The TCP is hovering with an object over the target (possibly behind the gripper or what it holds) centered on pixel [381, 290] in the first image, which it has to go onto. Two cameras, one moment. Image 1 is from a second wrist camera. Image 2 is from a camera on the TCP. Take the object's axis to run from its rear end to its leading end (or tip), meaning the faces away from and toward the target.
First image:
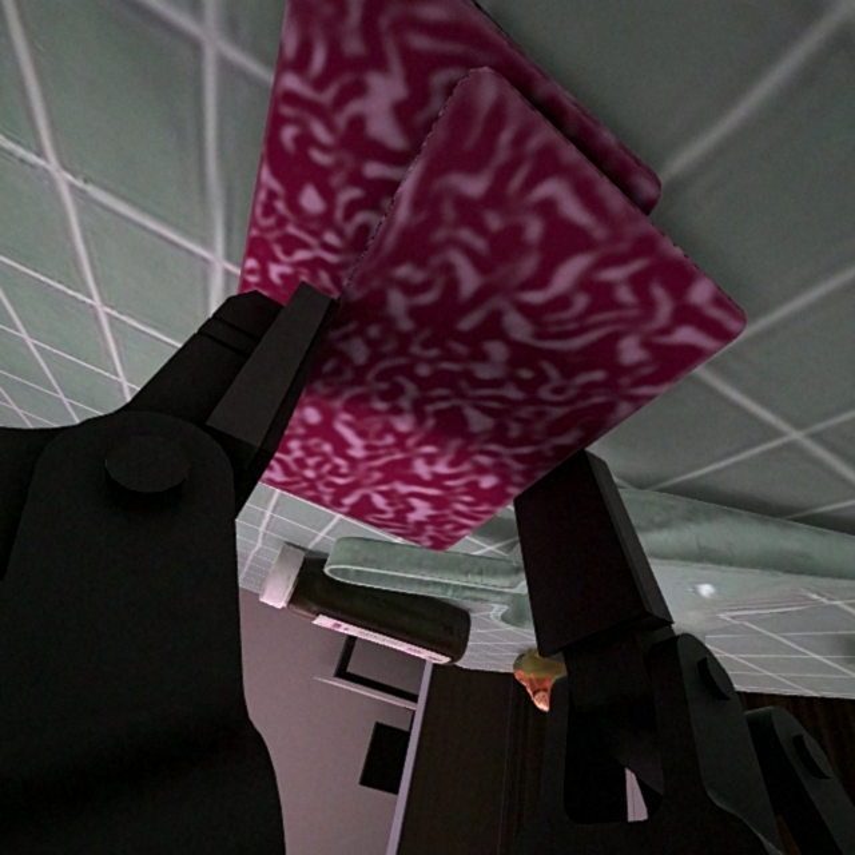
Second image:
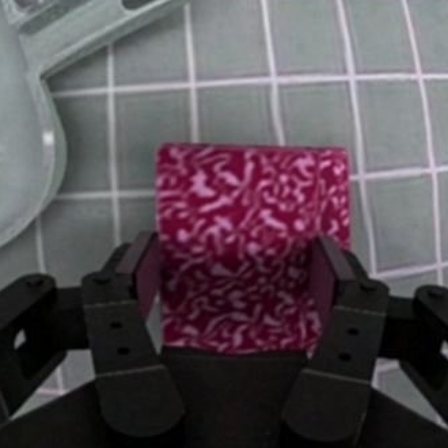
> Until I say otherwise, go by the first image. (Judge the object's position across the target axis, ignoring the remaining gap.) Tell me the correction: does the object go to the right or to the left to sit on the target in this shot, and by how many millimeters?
To the left, 21.6 millimeters
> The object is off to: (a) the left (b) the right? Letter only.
b
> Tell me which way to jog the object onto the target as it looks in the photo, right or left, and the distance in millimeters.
Left, 21.6 millimeters
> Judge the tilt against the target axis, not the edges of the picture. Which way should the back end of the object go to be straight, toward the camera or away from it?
Away from the camera, by 15°.
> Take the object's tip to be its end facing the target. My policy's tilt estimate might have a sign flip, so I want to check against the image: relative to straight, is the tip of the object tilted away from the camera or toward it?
The tip is tilted away from the camera.
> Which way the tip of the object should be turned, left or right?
It should be turned to the right.
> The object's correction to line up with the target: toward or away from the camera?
Toward
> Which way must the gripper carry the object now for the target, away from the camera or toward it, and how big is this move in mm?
Toward the camera, 5.6 mm.
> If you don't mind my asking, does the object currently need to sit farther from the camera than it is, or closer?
closer
